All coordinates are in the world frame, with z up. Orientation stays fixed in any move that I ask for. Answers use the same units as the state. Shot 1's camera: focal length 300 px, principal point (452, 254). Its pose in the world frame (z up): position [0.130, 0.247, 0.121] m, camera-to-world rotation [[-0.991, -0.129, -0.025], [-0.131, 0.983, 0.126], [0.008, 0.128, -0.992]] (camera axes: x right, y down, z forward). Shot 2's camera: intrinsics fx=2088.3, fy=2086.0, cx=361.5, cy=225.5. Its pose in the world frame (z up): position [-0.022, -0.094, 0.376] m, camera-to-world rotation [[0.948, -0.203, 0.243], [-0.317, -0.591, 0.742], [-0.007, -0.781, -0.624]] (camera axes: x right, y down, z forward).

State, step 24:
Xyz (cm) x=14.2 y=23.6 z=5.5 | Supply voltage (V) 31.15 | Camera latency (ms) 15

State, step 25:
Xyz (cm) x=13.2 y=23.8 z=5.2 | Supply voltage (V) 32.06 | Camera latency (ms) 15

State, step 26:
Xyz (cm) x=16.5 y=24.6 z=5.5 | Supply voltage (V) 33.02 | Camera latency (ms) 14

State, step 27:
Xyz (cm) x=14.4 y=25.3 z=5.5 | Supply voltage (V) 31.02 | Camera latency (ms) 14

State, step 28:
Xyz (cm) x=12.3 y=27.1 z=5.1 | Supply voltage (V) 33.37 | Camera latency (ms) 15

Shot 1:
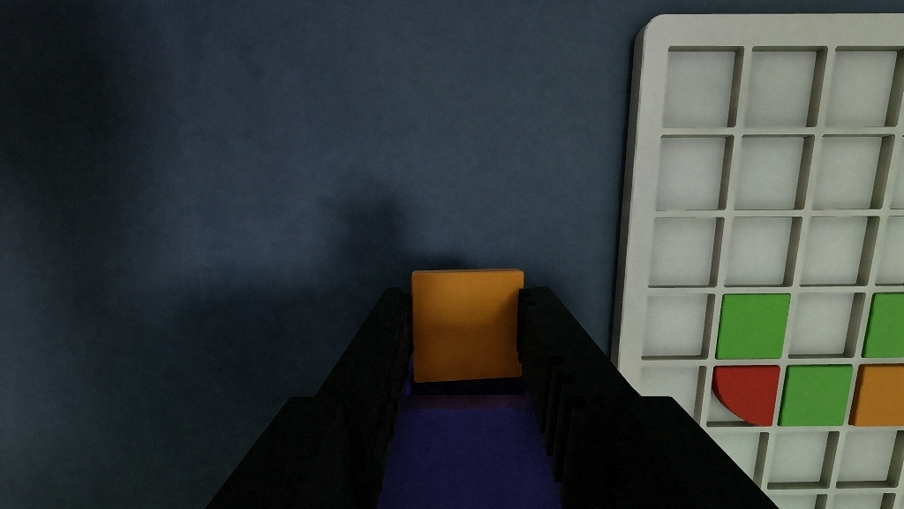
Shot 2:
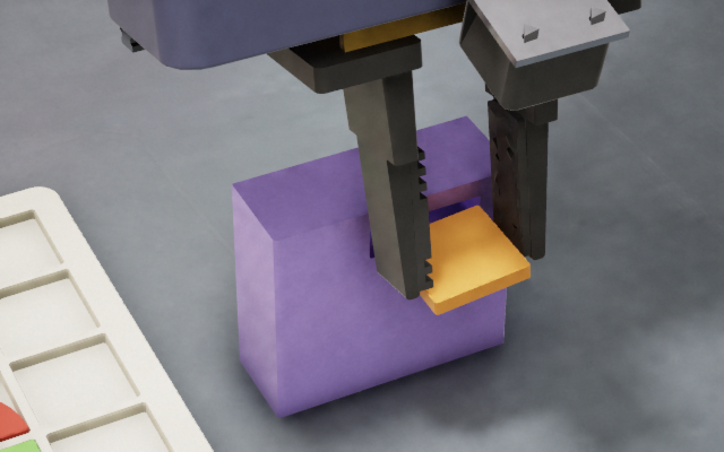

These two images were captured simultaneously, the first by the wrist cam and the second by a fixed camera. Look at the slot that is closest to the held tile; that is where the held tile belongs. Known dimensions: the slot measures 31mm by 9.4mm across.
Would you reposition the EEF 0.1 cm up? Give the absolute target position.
x=12.3 y=27.1 z=5.2

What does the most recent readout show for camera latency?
15 ms

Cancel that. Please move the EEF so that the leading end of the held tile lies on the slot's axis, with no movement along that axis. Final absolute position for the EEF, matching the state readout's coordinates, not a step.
x=12.3 y=27.1 z=4.9
